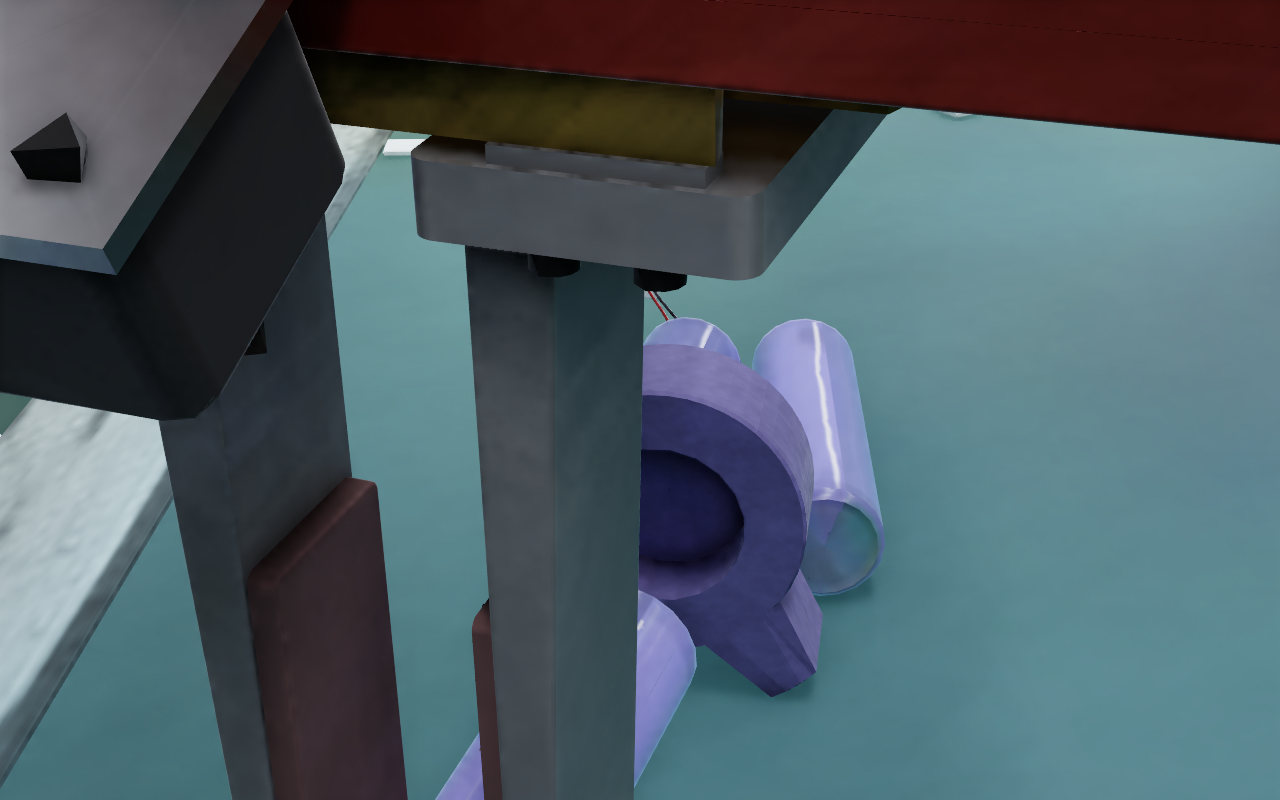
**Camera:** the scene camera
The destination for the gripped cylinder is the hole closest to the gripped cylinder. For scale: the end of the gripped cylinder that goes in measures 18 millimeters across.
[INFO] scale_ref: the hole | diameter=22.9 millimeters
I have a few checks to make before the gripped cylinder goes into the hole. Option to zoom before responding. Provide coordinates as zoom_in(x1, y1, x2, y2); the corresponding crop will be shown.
zoom_in(430, 260, 890, 720)
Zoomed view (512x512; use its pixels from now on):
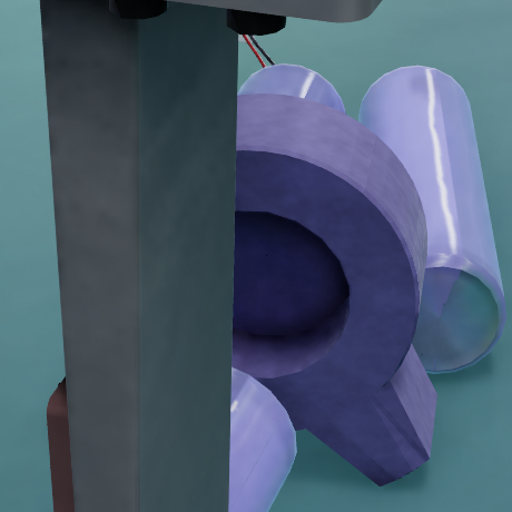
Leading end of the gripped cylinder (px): (222, 421)
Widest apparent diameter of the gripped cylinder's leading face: 164 px
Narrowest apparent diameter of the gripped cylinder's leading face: 116 px
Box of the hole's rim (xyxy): [161, 211, 349, 377]
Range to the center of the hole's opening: 26.1 cm
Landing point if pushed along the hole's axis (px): (256, 299)
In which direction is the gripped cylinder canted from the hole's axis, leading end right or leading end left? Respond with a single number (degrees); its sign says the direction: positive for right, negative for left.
11
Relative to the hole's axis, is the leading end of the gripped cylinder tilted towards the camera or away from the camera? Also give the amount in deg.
Towards, 11 degrees
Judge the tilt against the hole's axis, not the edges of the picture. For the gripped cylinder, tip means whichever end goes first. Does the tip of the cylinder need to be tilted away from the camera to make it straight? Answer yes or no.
yes
